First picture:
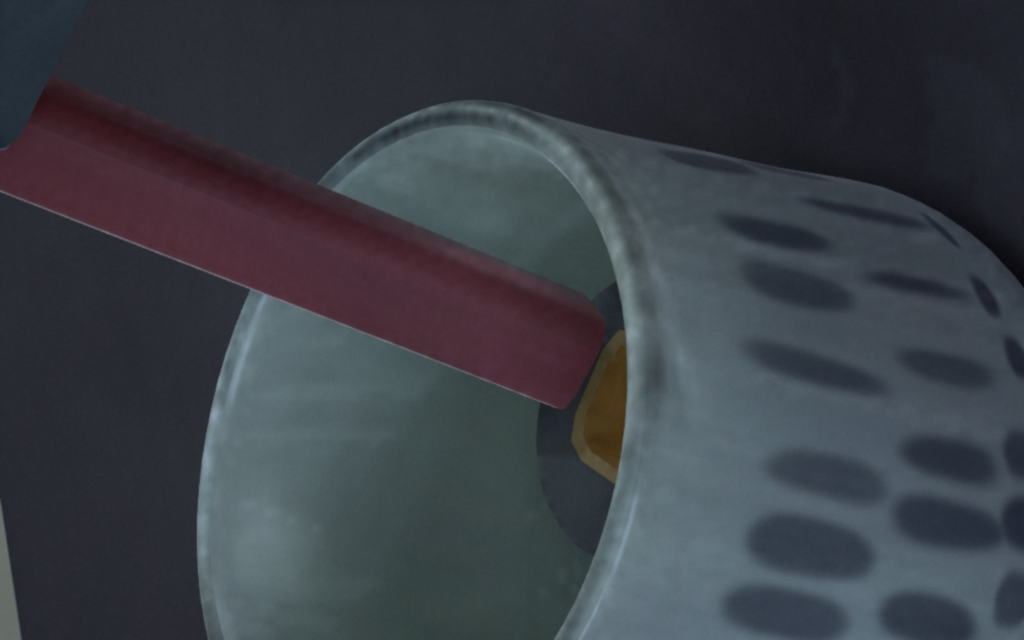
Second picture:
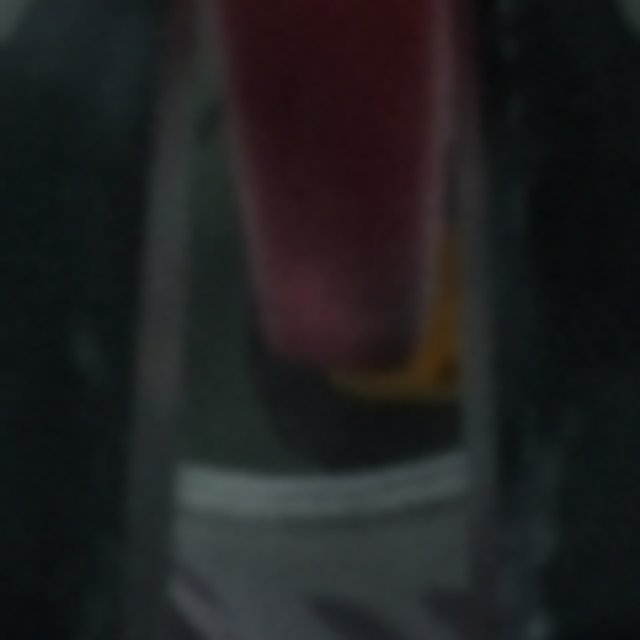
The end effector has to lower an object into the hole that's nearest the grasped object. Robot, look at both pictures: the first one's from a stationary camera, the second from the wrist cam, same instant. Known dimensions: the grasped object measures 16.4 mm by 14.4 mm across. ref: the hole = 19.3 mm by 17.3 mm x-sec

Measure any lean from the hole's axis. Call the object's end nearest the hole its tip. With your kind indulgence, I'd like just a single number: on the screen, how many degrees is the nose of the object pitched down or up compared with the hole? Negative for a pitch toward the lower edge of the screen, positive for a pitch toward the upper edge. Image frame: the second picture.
+4°

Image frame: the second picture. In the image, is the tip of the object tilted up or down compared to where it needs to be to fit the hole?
up

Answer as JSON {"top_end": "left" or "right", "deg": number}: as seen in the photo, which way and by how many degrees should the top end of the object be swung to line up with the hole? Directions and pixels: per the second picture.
{"top_end": "left", "deg": 16}

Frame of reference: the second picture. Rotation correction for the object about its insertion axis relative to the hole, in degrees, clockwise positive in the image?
-7

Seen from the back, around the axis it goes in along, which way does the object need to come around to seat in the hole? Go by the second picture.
Counterclockwise

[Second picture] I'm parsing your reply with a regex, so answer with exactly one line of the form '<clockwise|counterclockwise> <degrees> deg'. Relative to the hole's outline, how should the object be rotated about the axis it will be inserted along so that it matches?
counterclockwise 7 deg

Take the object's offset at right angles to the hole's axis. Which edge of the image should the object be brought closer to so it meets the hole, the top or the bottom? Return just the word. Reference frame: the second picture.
top

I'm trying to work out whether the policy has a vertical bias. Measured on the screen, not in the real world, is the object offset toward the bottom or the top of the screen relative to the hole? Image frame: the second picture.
Bottom

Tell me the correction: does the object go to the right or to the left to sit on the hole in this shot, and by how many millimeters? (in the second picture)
To the right, 3 millimeters

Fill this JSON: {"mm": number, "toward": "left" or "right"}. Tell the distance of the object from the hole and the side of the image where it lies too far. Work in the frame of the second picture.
{"mm": 3, "toward": "left"}
